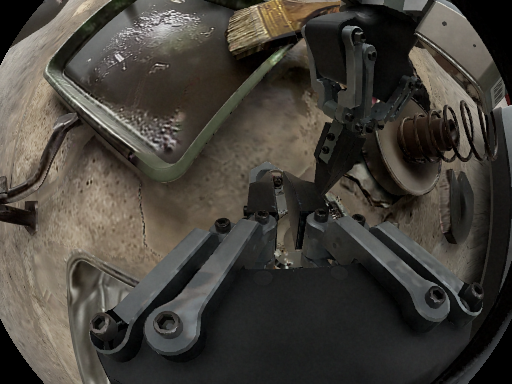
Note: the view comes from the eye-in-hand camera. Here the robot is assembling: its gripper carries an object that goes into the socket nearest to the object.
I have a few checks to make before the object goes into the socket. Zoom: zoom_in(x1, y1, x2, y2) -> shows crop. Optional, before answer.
zoom_in(220, 120, 320, 220)
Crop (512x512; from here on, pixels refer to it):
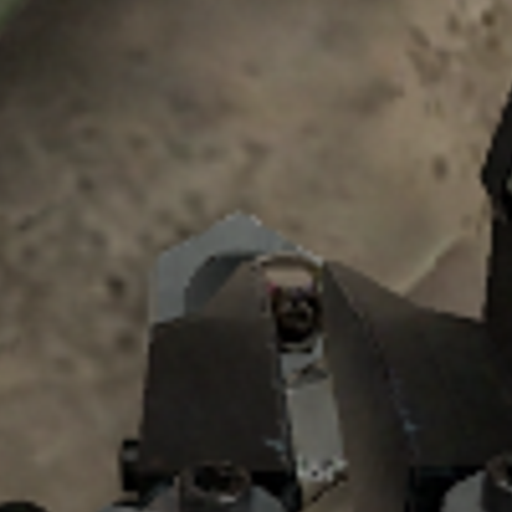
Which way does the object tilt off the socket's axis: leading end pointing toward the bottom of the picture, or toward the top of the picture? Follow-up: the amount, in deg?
24° up
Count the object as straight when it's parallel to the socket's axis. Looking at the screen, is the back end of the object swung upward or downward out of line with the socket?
downward
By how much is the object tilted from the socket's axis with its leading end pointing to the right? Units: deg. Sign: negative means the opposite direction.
2
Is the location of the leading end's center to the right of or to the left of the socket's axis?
Right
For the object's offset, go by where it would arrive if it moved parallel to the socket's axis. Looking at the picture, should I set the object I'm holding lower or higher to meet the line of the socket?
higher
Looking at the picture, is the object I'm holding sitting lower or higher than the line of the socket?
lower
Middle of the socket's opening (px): (241, 306)
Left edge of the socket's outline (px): (183, 305)
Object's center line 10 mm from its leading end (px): (293, 324)
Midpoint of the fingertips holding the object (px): (287, 277)
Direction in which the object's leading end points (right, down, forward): [-0.06, -0.35, 0.94]
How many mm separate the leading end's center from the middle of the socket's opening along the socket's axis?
Hard to tell from nearly end-on: about 14 to 31 mm. A look from the side would help.
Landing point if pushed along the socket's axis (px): (252, 319)
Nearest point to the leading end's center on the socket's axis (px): (269, 286)
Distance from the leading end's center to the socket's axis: 3 mm
